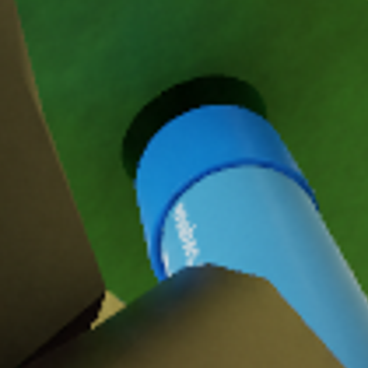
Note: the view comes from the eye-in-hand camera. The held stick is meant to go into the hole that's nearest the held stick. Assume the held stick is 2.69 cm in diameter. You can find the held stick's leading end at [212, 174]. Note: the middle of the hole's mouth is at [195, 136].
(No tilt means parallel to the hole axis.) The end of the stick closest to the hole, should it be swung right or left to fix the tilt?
It should be swung left.
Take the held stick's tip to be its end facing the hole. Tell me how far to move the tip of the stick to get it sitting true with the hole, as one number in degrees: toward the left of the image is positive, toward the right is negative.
2°
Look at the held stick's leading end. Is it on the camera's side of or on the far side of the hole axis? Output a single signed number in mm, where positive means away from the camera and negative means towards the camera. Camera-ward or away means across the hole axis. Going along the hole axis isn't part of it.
-2.5
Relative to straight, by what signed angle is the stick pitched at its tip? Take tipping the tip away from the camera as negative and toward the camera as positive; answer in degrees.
-18°
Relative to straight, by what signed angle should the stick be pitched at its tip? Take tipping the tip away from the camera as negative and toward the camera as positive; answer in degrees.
+18°
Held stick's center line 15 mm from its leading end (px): [229, 219]
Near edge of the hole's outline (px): [171, 85]
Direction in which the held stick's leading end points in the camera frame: [-0.24, -0.25, 0.94]
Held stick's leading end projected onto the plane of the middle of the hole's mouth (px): [190, 128]
